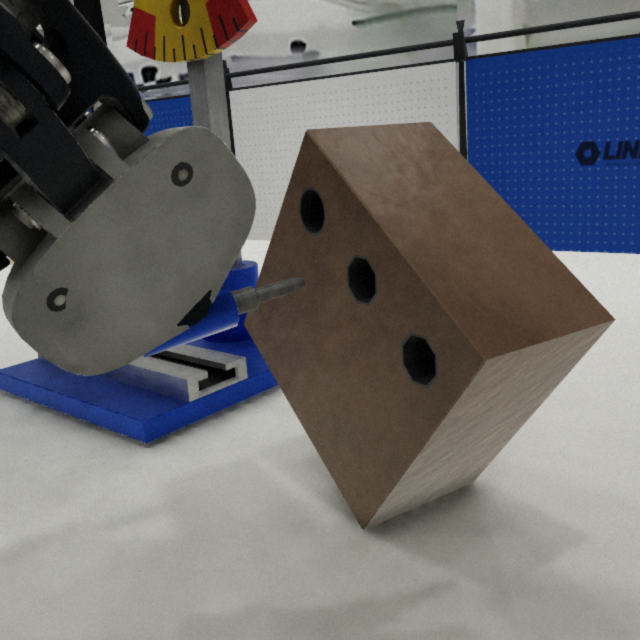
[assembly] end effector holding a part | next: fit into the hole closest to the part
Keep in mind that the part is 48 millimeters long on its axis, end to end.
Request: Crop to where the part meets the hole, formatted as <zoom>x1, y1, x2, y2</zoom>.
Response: <zoom>150, 130, 430, 410</zoom>
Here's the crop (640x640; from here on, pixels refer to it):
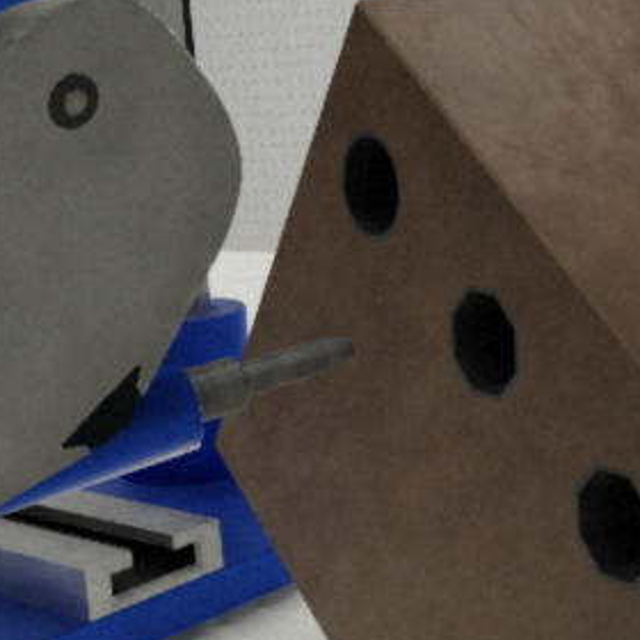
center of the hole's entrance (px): [483, 343]
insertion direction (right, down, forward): [0.83, -0.19, 0.52]
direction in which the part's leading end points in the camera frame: [0.87, -0.31, 0.40]
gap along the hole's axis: 14.3 mm
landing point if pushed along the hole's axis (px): [445, 327]

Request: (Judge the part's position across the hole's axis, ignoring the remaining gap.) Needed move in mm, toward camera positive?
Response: 7.6 mm

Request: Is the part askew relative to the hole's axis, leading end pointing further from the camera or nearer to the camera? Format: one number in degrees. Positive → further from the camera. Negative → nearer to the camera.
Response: -7.6

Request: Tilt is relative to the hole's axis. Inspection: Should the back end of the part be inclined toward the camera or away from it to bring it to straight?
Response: The back end should be inclined 7.6° toward the camera.

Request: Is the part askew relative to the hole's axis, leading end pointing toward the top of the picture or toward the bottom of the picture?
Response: up

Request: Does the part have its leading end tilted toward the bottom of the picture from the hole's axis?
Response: no
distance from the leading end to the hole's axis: 8.1 mm
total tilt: 9.9°
